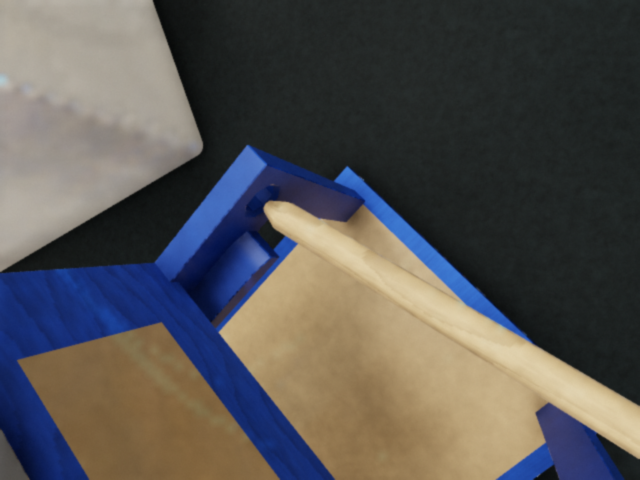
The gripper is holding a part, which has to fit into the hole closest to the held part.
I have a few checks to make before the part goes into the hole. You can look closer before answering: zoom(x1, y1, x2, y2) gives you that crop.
zoom(220, 170, 350, 300)
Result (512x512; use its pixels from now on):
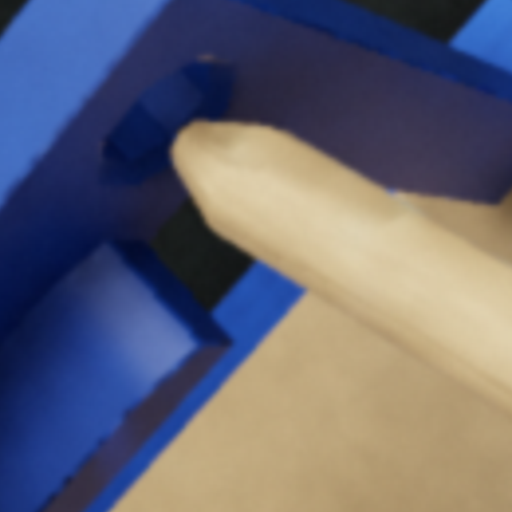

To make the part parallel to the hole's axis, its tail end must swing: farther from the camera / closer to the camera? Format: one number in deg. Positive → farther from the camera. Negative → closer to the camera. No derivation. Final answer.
10

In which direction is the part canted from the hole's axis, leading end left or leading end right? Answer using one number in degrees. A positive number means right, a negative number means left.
-13
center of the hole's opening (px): x=167, y=122
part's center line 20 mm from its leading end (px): x=411, y=278
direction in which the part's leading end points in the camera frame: [-0.79, -0.48, 0.39]
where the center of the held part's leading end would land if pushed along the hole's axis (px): x=168, y=122
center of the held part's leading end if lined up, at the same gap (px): x=185, y=141
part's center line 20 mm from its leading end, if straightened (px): x=376, y=343
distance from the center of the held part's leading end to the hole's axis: 0.3 mm
